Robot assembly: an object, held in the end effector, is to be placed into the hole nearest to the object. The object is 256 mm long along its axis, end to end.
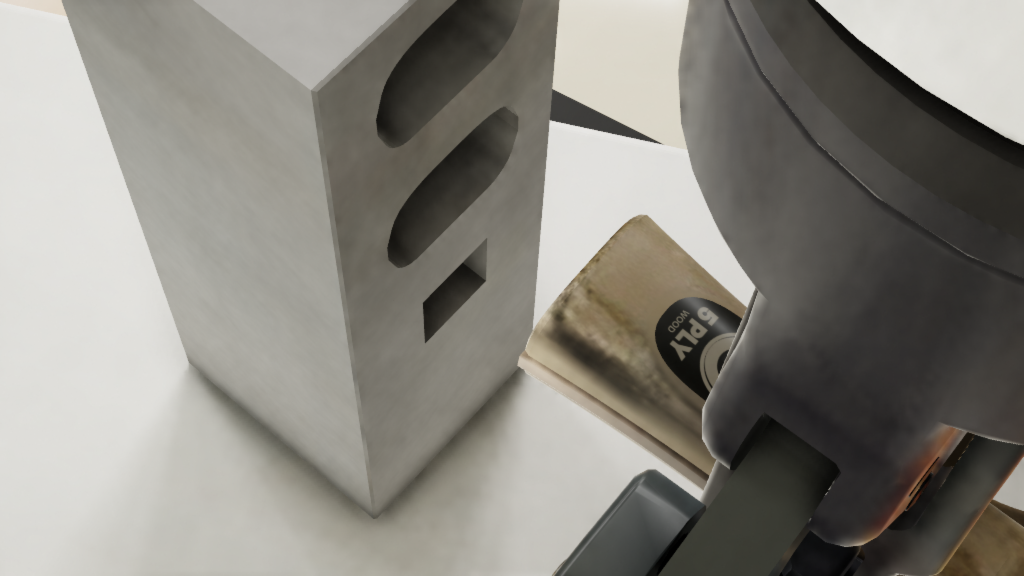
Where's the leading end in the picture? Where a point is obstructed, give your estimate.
(578, 287)
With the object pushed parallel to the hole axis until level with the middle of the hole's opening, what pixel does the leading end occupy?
(451, 189)
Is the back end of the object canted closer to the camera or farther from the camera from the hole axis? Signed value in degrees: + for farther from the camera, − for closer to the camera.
+4
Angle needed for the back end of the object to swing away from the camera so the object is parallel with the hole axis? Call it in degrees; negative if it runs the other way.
-4
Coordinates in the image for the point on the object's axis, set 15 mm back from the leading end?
(647, 343)
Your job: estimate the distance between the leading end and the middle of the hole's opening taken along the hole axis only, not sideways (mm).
28.7
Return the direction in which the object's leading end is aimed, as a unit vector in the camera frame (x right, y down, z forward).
[-0.76, -0.62, 0.21]
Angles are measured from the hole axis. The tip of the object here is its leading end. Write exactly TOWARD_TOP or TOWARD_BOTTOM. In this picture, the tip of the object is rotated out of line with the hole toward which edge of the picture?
TOWARD_TOP
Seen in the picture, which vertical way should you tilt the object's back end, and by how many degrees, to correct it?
Up, 2°
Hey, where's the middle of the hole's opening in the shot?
(454, 187)
